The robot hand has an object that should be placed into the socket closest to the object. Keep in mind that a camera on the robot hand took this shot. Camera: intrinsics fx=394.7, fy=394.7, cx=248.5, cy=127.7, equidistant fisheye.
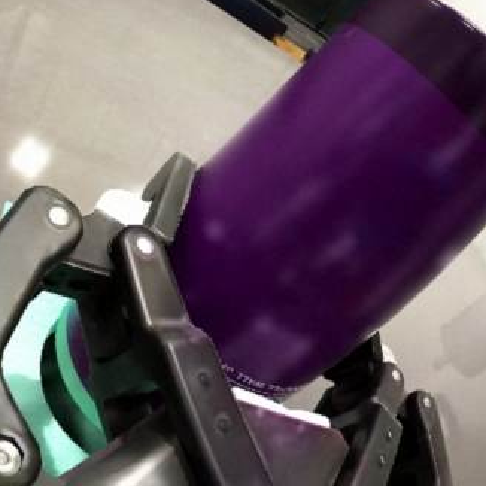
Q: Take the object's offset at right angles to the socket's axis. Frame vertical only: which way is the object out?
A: Toward the top
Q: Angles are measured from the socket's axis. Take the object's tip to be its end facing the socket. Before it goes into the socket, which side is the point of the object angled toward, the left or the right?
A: It's angled toward the left.
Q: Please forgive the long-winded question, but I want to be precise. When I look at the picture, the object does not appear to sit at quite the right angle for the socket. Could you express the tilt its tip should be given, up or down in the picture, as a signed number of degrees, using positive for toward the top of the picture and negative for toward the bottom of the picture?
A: +9°
